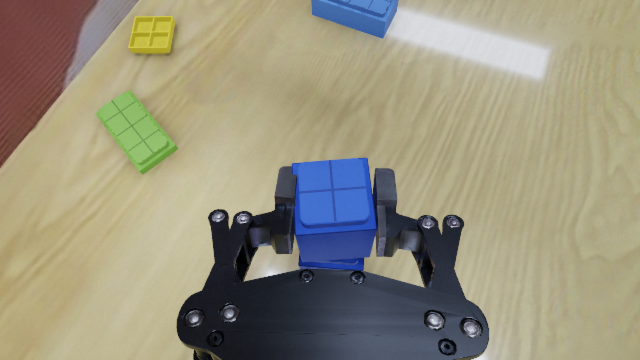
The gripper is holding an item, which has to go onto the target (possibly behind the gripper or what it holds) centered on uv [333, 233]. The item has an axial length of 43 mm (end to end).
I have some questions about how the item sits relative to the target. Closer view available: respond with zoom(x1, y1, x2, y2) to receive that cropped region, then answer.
zoom(290, 180, 430, 320)
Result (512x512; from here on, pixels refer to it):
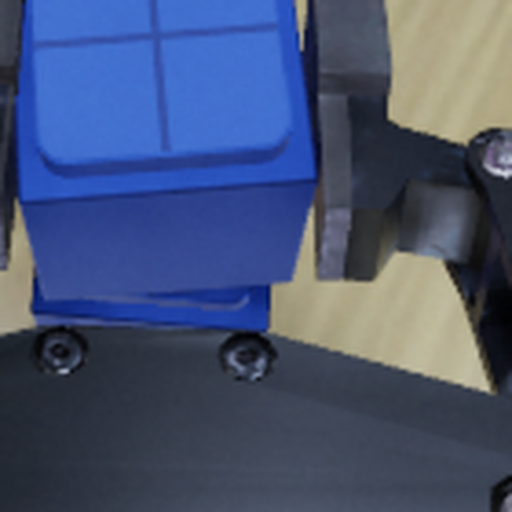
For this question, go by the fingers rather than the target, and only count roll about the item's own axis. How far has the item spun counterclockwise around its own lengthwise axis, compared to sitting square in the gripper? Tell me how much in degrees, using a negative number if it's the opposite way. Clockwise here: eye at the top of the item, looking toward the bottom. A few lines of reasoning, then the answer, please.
Across its bottom, its midline runs from (36, 182) to (279, 164)
Square in the fingers, that would run from (36, 170) to (280, 176)
So it's rolled about 6° counterclockwise
Final answer: 6
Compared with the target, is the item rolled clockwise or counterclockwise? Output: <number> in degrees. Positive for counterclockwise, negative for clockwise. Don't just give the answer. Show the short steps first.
Across its bottom, its midline runs from (36, 182) to (279, 164)
Matched to the target, that would run from (37, 164) to (280, 182)
So it's rolled about 9° counterclockwise
Final answer: 9
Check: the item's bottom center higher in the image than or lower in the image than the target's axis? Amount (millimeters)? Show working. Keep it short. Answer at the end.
Bottom at (158, 173), target at (157, 196)
Gap along the axis ≈ 3.0 mm
Pushed straight on, it lands at (158, 179)
Its miss has a component of 17.0 px up in the image
Scale that way ≈ 7.42 px/mm
Offset = 17.0 / 7.42 = 2.3 mm
Final answer: 2.3 mm higher
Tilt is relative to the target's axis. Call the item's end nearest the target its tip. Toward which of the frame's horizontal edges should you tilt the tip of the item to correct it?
Toward the top edge
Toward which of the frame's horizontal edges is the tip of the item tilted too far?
Toward the bottom edge
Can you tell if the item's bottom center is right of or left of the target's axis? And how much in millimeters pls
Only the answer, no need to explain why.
0.1 mm right
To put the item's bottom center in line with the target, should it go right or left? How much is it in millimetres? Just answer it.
0.1 mm left
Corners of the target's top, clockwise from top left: (65, 91), (265, 106), (254, 307), (45, 290)
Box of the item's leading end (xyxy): [31, 53, 294, 302]
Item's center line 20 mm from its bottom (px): (157, 116)
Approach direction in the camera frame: [0.04, 0.37, 0.93]
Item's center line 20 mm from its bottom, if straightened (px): (157, 128)
